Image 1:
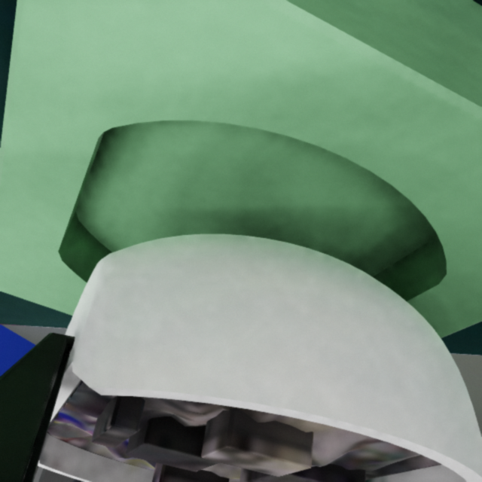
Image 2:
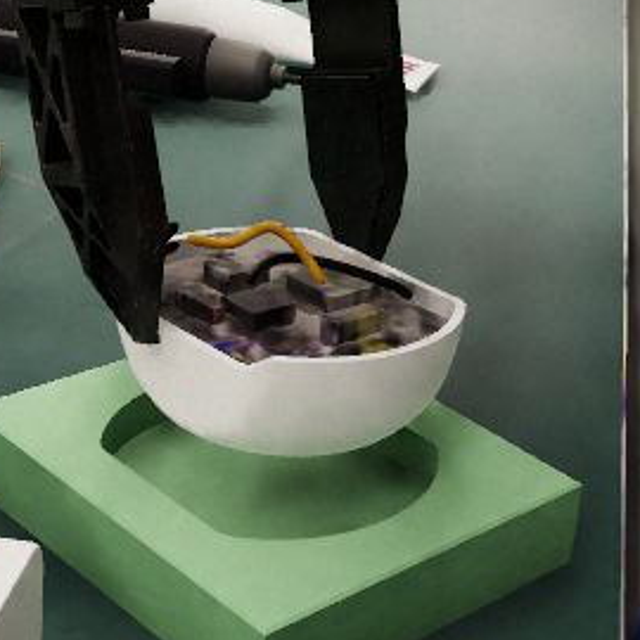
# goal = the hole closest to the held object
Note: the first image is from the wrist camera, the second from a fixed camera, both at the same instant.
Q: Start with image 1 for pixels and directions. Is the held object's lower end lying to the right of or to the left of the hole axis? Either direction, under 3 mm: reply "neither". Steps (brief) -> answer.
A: Leading end at [246, 320], hole at [234, 266]
Gap along the axis ≈ 11.2 mm
Pushed straight in, it lands at [256, 271]
Its miss has a component of 22.7 px to the right
Scale that way ≈ 4.87 px/mm
Offset = 22.7 / 4.87 = 4.7 mm
Answer: right
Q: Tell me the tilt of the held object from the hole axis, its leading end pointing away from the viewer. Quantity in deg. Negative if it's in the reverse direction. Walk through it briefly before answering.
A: If it were straight, the held object would be seen about 65° from end-on
It's seen about 65° from end-on
Its back end leans 65 - 65 = 0°
Answer: 0
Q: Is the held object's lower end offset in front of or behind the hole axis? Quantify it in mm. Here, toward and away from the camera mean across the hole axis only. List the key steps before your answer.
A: Image 1: leading end at [246, 320], hole at [234, 266]
Image 2: leading end at [284, 398], hole at [272, 446]
Let g be the gap along the axis, d the offset away from image 1's camera, and s the offset to the right in image 1
s ≈ 4.6 mm
In image 1 it looks 9.7 mm out along the axis: 0.87 g + 0.49 d - 0.01 s = 9.7
In image 2 it looks 2.5 mm across the axis (right is positive): 0.86 d + 0.51 s = 2.5
Solving: g = 11.1 mm, d = 0.2 mm
Answer: 0.2 mm behind
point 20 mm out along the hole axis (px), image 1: [214, 358]
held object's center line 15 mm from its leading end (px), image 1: [236, 396]
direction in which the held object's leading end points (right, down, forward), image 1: [0.14, -0.82, 0.55]
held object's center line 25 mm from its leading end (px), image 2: [290, 302]
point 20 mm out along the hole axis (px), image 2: [275, 373]
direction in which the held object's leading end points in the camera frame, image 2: [-0.10, 0.87, 0.48]
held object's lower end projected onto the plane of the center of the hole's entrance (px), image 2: [282, 438]
